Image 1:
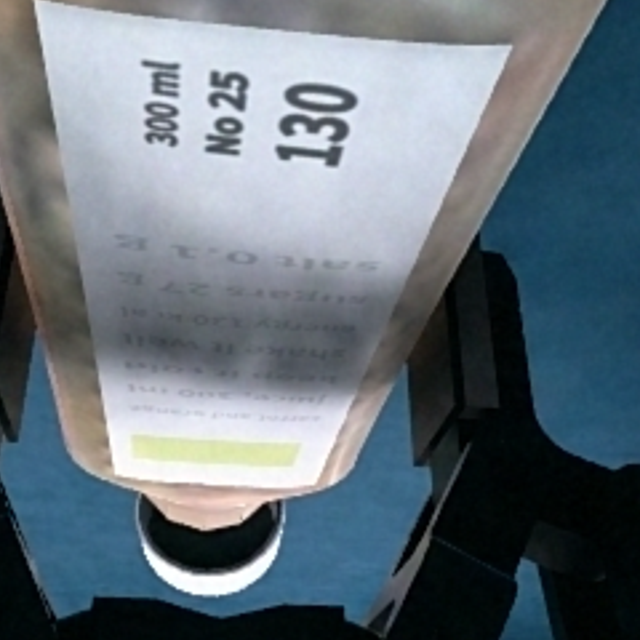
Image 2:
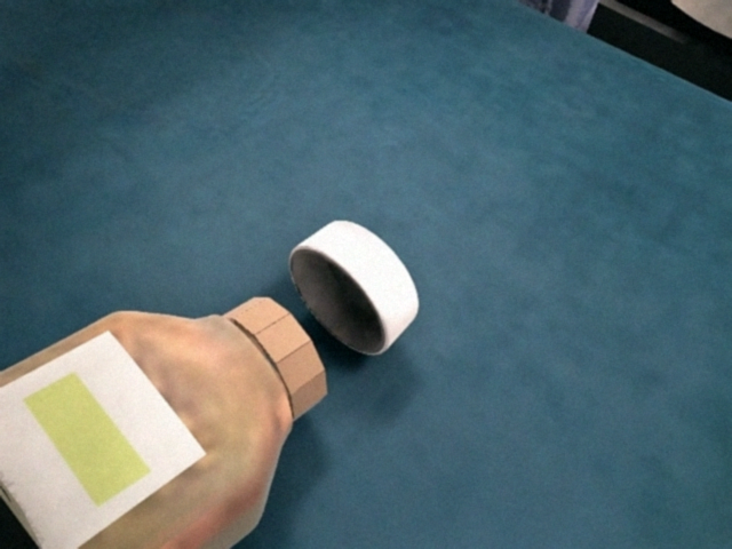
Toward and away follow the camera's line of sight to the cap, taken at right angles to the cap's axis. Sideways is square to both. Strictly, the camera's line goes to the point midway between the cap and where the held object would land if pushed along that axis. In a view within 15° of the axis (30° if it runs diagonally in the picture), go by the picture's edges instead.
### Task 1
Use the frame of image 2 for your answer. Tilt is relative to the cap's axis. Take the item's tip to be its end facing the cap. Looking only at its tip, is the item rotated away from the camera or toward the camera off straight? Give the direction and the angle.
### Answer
Away from the camera, 6°
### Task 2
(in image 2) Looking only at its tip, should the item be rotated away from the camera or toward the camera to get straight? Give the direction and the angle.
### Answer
Toward the camera, 6°
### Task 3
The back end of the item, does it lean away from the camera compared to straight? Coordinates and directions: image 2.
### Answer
No
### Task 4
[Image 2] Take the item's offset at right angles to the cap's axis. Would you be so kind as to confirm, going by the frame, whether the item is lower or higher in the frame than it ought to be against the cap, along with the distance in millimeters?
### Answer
Lower, 0.8 mm
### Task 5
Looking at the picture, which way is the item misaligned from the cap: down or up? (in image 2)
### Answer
Down
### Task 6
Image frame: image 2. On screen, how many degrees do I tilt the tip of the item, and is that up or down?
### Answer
8°, up
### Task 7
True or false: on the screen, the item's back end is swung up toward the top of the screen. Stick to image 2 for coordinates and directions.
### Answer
True
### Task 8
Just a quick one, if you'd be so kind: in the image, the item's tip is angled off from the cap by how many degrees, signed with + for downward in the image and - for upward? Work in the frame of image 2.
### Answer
+8°
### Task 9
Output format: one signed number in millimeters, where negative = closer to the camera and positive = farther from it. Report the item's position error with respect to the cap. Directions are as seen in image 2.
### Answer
1.6
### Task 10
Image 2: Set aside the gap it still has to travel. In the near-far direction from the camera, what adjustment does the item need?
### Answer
Move it nearer the camera.
